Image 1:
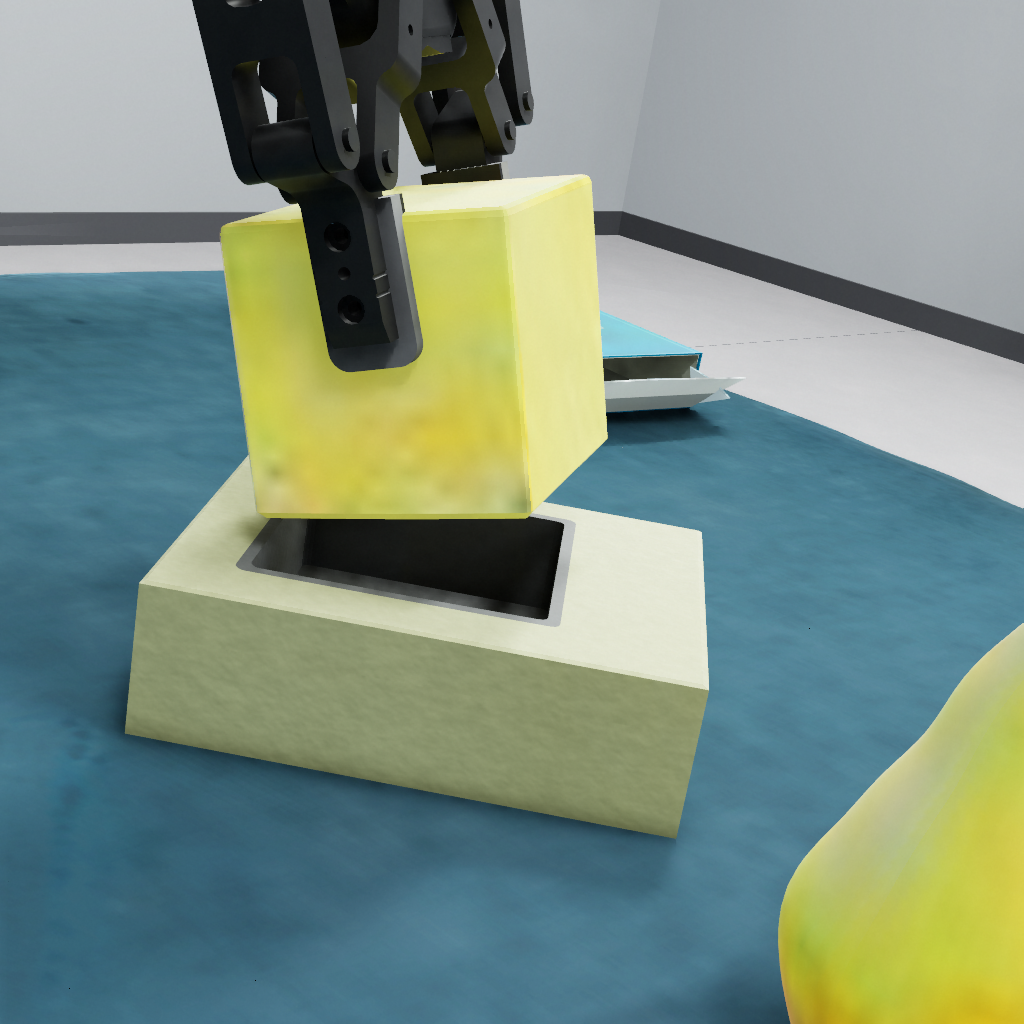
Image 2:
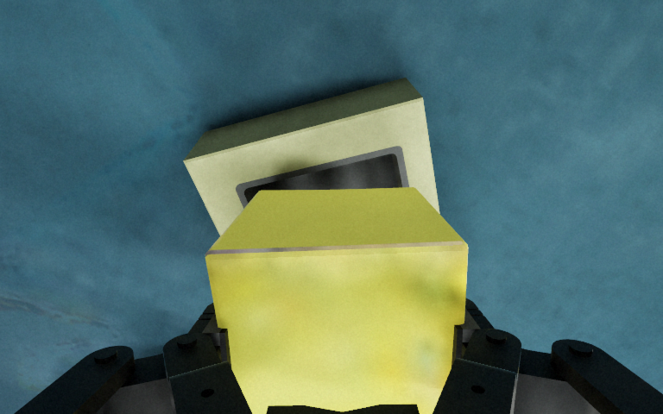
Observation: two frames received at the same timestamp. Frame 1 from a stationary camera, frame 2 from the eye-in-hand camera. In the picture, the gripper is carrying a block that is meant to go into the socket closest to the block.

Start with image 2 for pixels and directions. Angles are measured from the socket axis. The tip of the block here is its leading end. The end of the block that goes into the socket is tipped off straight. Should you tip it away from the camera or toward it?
toward

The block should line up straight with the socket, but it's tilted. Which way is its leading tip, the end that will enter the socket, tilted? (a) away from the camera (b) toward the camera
a

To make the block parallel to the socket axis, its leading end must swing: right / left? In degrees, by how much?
left, 1°

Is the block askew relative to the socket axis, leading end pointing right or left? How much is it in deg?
right, 1°

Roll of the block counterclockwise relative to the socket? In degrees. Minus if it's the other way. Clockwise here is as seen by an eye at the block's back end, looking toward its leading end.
-13

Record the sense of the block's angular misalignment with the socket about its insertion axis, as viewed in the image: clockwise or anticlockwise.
clockwise

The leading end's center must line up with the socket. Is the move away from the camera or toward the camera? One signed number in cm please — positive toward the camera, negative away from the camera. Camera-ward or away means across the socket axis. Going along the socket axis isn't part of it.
0.3

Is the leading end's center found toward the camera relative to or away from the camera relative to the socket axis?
away
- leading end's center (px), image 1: (440, 480)
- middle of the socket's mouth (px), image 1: (419, 542)
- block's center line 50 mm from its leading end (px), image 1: (419, 284)
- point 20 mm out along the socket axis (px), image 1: (430, 469)
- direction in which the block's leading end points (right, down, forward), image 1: [0.09, 0.96, 0.27]
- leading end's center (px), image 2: (338, 260)
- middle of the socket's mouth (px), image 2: (336, 233)
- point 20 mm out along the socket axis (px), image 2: (338, 258)
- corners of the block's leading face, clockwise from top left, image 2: (256, 190), (415, 185), (412, 324), (268, 328)
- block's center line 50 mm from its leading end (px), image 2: (339, 318)
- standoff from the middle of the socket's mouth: 1.8 cm
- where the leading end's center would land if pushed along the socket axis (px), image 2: (337, 238)
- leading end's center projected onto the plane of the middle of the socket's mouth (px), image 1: (430, 545)

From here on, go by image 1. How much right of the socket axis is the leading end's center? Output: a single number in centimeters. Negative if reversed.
0.3

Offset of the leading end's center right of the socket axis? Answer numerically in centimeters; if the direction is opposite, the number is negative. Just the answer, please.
0.3
